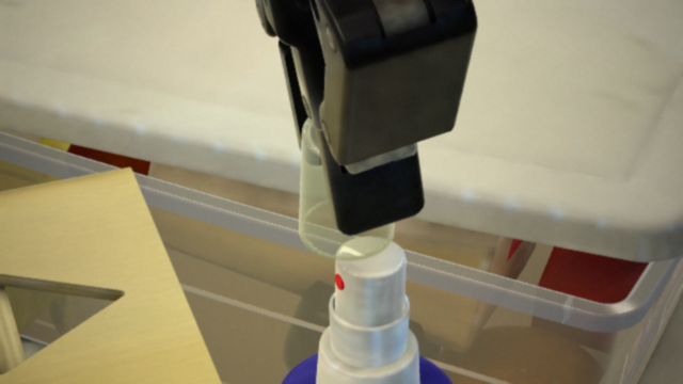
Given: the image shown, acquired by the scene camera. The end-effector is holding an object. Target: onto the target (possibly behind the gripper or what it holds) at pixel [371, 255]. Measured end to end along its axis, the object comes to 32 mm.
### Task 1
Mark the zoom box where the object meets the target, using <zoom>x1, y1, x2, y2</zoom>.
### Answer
<zoom>260, 160, 440, 340</zoom>
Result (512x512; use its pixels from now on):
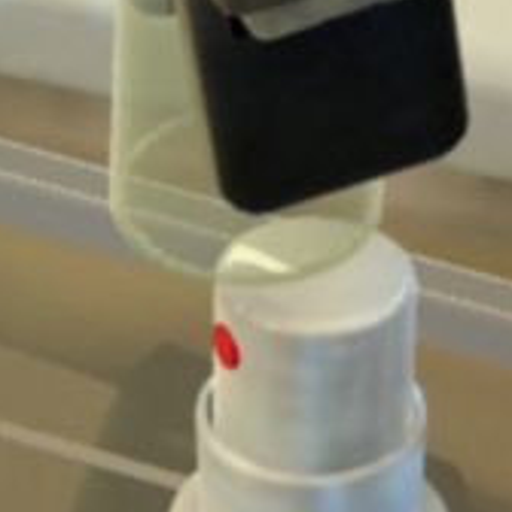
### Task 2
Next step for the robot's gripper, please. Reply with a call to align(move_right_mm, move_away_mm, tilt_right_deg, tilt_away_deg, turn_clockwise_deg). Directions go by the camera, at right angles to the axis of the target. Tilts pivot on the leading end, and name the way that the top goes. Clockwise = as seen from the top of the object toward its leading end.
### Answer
align(6.3, 5.4, -1, 4, 0)
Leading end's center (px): [245, 198]
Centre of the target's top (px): [315, 271]
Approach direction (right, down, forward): [0.00, 0.80, 0.60]
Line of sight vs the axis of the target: 51°
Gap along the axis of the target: 13 mm
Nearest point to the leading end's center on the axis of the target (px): [317, 161]
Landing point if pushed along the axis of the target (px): [245, 308]
